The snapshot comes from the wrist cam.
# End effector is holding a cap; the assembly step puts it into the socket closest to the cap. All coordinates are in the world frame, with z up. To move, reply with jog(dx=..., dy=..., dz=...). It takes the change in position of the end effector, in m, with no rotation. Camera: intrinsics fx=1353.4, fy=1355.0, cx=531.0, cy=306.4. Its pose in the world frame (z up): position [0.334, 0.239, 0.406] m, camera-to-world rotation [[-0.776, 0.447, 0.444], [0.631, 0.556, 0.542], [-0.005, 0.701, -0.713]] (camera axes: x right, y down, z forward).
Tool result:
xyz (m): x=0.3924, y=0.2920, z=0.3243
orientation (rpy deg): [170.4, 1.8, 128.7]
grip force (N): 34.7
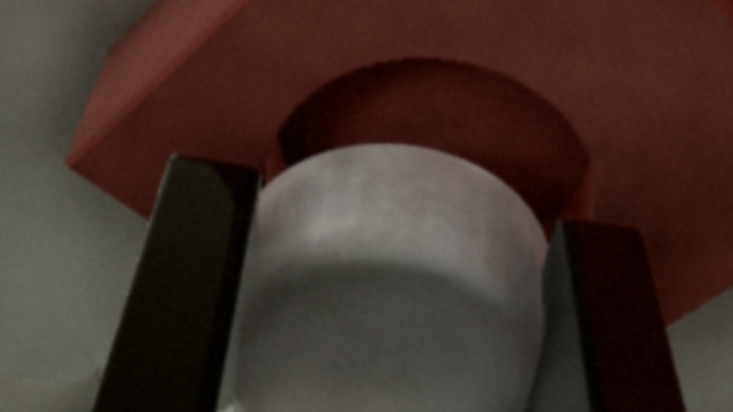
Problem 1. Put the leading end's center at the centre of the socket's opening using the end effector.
jog(dx=-0.0048, dy=-0.0011, dz=-0.0052)
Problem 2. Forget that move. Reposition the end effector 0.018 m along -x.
jog(dx=-0.0180, dy=0.0000, dz=0.0000)
